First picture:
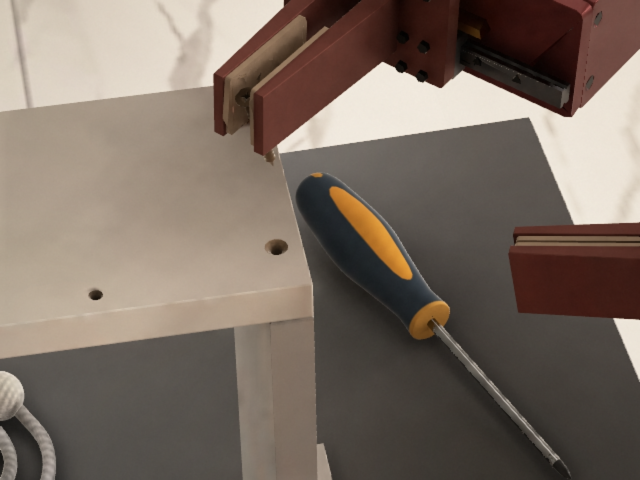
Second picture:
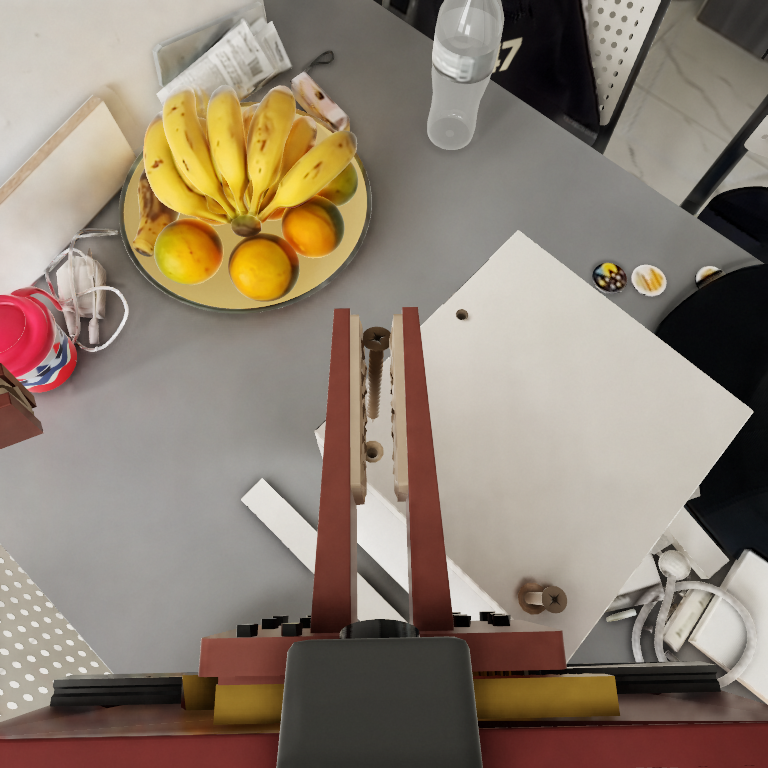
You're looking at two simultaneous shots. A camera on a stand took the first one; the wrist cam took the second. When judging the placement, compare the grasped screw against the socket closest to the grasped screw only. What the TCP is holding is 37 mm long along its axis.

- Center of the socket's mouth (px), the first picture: x=276, y=247
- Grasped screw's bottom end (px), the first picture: x=273, y=166
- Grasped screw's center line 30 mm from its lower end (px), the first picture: x=251, y=109
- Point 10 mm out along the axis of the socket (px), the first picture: x=275, y=224
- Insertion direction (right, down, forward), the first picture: [0.02, 0.74, 0.67]
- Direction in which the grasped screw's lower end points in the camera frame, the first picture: [0.21, 0.55, 0.81]
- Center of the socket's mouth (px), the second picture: x=372, y=451
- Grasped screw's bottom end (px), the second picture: x=372, y=423
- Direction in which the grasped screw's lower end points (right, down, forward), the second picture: [-0.05, 0.59, 0.80]
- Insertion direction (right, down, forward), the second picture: [-0.03, 0.33, 0.94]
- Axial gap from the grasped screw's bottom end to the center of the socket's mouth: 34.9 mm
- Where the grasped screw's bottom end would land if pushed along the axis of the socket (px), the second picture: x=371, y=450
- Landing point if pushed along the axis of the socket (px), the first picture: x=276, y=248
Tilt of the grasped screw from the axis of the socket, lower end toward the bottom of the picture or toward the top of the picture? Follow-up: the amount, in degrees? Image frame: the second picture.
Down, 17°
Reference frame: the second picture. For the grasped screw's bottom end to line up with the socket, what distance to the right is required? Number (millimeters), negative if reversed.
0.4
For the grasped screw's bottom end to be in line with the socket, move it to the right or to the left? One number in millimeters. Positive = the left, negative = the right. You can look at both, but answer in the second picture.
-0.4
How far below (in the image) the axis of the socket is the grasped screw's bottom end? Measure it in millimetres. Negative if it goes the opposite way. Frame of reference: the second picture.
-0.4
